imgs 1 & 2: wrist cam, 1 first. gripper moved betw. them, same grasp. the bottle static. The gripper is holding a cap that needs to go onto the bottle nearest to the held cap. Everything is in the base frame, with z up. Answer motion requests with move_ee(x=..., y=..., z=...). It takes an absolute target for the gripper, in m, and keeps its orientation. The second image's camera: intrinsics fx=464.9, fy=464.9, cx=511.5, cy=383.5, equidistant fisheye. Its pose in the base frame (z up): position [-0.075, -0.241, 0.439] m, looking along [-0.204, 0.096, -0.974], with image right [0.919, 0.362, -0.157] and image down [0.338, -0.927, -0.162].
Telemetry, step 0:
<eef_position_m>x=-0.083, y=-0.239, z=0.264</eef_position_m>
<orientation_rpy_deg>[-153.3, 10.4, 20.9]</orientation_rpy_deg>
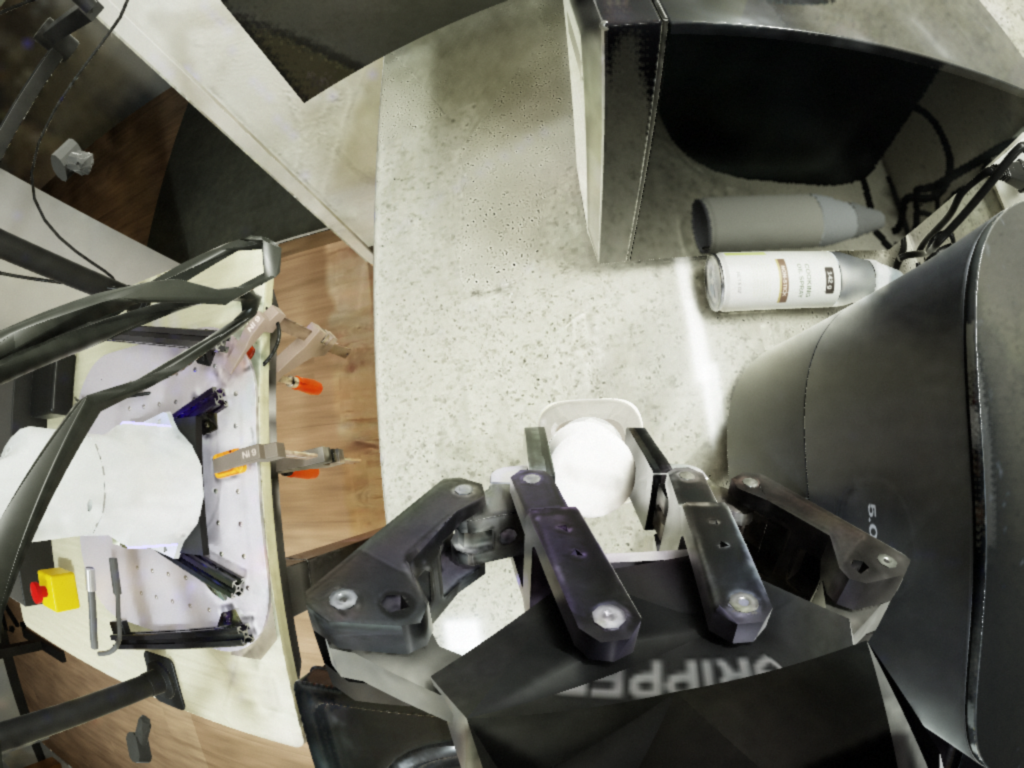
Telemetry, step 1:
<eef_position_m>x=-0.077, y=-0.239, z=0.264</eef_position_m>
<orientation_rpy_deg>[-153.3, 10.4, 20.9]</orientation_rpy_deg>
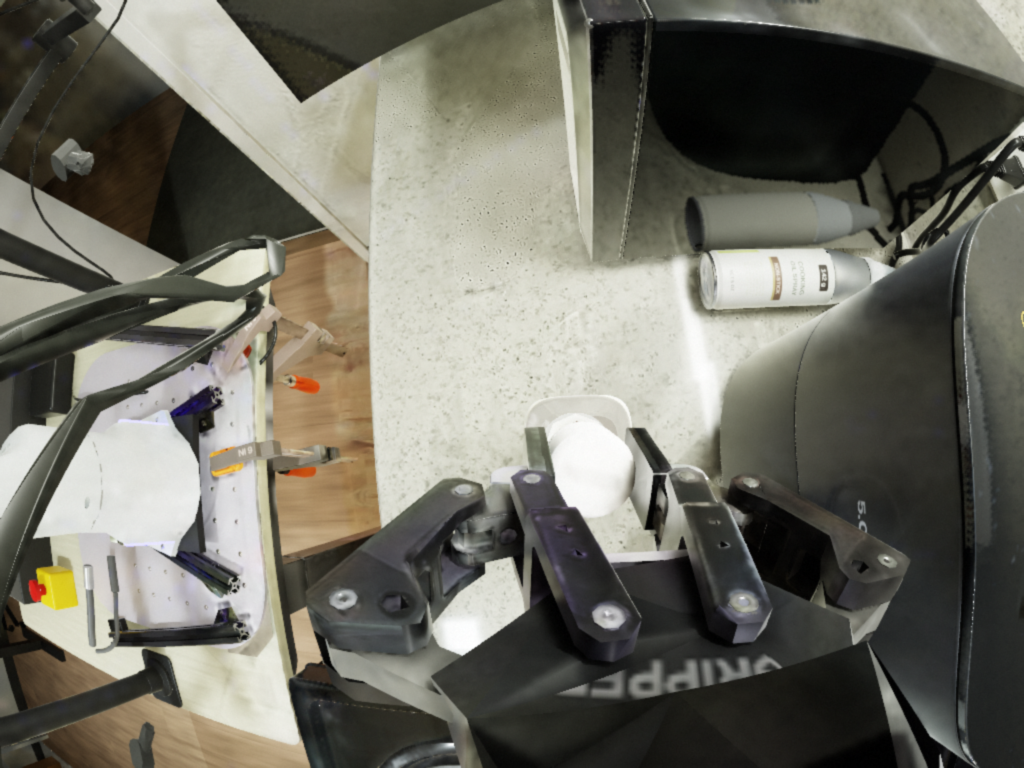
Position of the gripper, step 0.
x=-0.083, y=-0.239, z=0.264
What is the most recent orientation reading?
[-153.3, 10.4, 20.9]
